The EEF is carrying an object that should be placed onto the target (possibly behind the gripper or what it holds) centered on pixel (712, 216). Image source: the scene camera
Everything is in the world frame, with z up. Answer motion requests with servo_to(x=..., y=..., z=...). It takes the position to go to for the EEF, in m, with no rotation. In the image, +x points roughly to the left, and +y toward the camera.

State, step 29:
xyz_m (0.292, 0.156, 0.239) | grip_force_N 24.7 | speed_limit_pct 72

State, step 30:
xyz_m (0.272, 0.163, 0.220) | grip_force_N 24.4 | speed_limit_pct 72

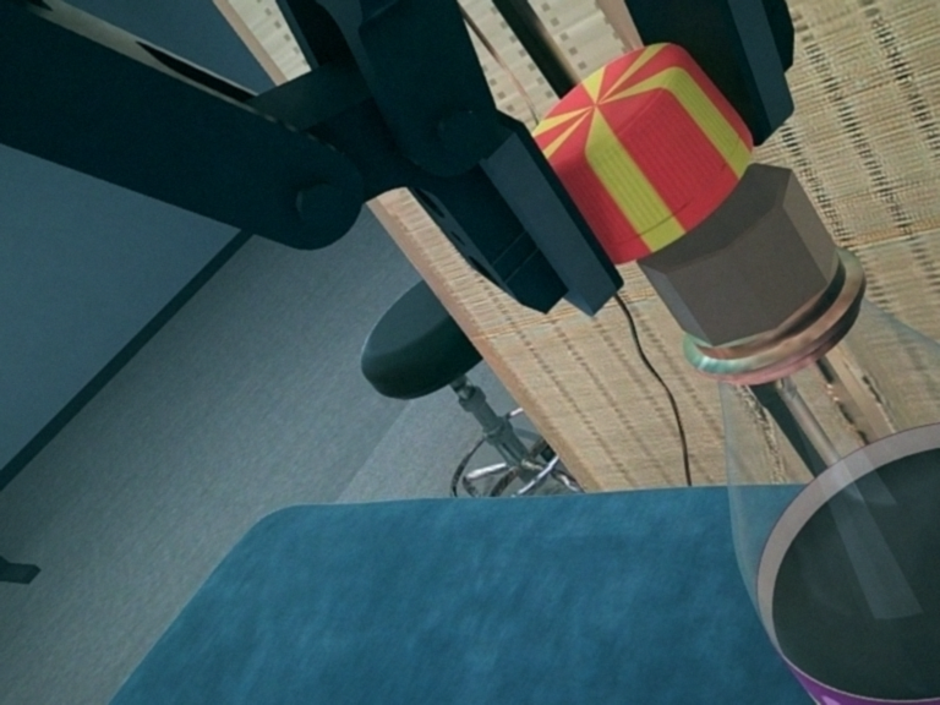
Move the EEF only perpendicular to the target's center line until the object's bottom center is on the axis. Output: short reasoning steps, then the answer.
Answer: Now at (0.272, 0.163, 0.220)
Move by (-0.005, 0.006, 0.000)
x: 0.272 - 0.005 = 0.267
y: 0.163 + 0.006 = 0.169
z: 0.220 + 0.000 = 0.220
So: servo_to(x=0.267, y=0.169, z=0.220)
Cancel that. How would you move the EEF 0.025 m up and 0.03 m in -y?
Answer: servo_to(x=0.272, y=0.133, z=0.245)
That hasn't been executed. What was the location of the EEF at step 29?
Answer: (0.292, 0.156, 0.239)
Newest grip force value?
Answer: 24.4 N
